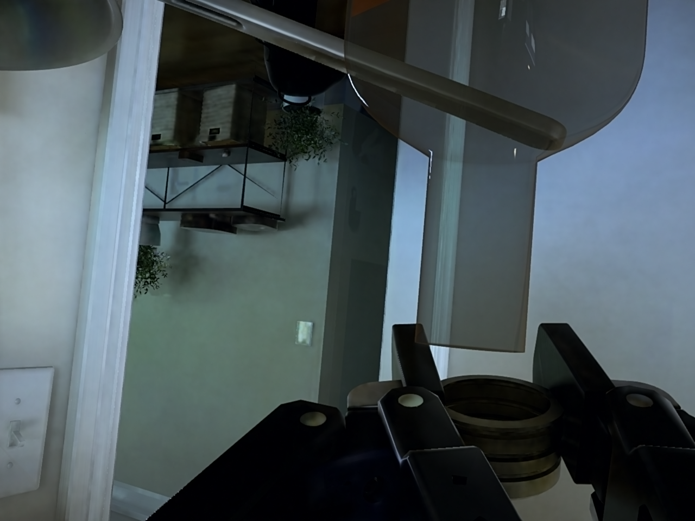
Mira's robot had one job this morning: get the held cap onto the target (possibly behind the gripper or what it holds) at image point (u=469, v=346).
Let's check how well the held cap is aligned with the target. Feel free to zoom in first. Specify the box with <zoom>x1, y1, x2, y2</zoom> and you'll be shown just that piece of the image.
<zoom>390, 241, 670, 521</zoom>
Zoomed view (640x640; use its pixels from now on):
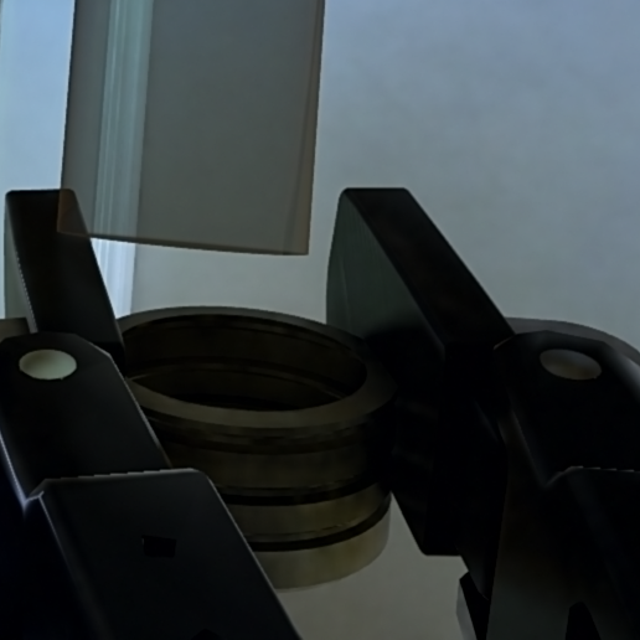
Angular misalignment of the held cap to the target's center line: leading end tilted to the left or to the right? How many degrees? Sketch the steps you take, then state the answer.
Leading end at [236, 358]
10 mm back along its center line: [231, 453]
If it were straight, that would be at [229, 461]
The difference has a component of 2.7 px to the right
At about 10.34 px/mm, that's 2.7 / 10.34 = 0.3 mm
Its rear end leans asin(0.3 / 10) = 2° that way, so its leading end points to the left
Final answer: 2° left
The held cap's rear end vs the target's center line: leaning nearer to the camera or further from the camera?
further
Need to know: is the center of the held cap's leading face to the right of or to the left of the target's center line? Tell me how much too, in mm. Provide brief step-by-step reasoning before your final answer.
Leading end at [236, 358], target at [180, 242]
Gap along the axis ≈ 10.9 mm
Pushed straight on, it lands at [243, 248]
Its miss has a component of 63.3 px to the right
Scale that way ≈ 10.22 px/mm
Offset = 63.3 / 10.22 = 6.2 mm
Final answer: 6.2 mm right
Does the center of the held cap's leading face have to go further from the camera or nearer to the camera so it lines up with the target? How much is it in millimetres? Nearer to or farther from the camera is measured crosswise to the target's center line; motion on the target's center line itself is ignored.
Can't tell exactly from this view: probably between 5.0 mm nearer and 6.0 mm further. I'd look again from closer, or from another side.
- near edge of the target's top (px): [177, 247]
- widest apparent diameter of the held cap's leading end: 321 px
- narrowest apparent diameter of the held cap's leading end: 118 px
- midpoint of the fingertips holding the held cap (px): [200, 271]
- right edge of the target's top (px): [309, 254]
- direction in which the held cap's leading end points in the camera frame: [0.00, -0.98, -0.19]
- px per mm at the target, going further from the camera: 0.5
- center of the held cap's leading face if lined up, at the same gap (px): [172, 351]
